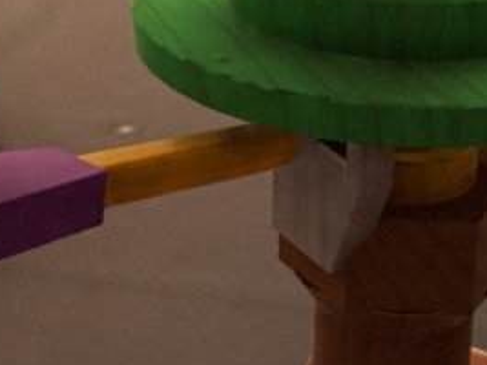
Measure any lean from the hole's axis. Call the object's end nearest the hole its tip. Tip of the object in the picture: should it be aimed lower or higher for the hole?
higher

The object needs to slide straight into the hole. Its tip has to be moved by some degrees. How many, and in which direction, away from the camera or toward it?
19 degrees, toward the camera.

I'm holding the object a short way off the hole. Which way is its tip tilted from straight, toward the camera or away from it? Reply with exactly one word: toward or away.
away

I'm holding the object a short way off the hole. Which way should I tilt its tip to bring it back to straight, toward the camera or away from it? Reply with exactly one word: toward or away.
toward
